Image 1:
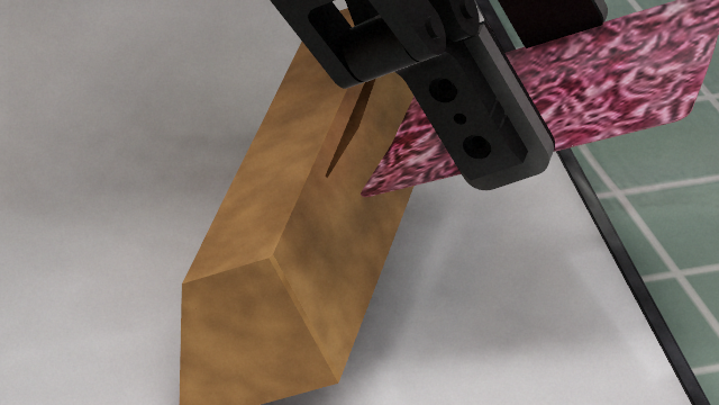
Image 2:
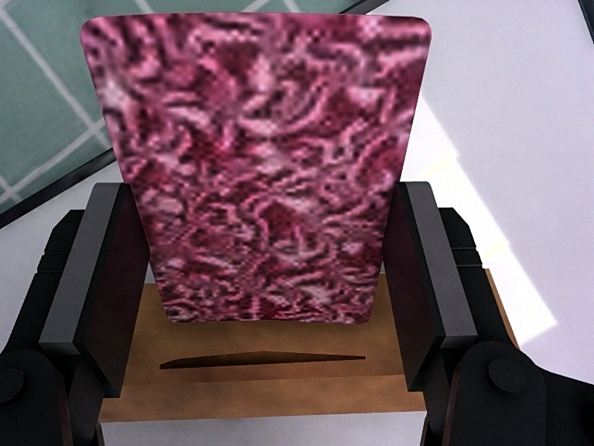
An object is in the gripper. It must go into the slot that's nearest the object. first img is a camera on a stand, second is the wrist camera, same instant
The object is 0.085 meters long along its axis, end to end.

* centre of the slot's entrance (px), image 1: (355, 120)
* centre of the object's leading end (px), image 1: (390, 140)
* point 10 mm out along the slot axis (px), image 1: (390, 109)
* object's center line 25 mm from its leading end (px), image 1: (480, 116)
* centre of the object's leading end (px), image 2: (269, 321)
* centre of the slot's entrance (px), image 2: (262, 357)
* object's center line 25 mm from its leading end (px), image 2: (267, 264)
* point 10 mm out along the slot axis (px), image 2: (258, 338)
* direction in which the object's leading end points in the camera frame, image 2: [-0.02, 0.71, 0.71]
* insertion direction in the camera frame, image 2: [0.05, 0.70, 0.71]
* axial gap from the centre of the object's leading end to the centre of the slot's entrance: 7.2 mm
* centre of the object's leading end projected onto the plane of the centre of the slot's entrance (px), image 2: (271, 335)
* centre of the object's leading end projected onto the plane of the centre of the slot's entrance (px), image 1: (364, 149)
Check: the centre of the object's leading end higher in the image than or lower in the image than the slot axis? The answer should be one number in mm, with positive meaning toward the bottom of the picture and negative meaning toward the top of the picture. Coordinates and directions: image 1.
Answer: 7.4
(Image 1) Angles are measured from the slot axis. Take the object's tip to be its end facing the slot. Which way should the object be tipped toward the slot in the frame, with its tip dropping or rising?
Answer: dropping
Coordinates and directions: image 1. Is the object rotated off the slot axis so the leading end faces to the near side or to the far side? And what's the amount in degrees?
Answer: 3.7° to the far side
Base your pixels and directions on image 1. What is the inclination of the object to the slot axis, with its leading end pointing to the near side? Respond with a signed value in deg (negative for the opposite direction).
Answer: -3.7
